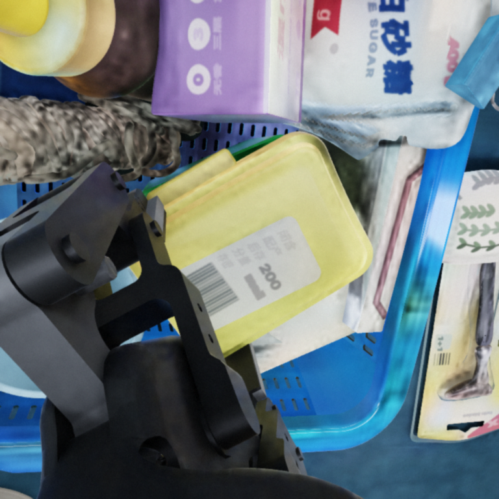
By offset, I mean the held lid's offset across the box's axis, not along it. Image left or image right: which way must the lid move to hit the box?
Image right
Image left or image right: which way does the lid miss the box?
Image left
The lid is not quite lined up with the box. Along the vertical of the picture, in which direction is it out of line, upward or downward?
Upward
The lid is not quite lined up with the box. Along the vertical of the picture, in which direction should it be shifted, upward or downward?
Downward
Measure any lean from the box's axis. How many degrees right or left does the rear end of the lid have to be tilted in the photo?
2.5° left.
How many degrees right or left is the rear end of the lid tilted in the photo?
2.5° right.
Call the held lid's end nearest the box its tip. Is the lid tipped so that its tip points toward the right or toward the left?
Its tip points toward the left.
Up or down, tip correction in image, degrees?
Down 3.9°
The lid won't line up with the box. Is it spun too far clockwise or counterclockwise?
It's spun 7.6° too far counterclockwise.
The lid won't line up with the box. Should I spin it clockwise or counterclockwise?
Spin it 7.6° clockwise.
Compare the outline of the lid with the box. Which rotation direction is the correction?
Clockwise
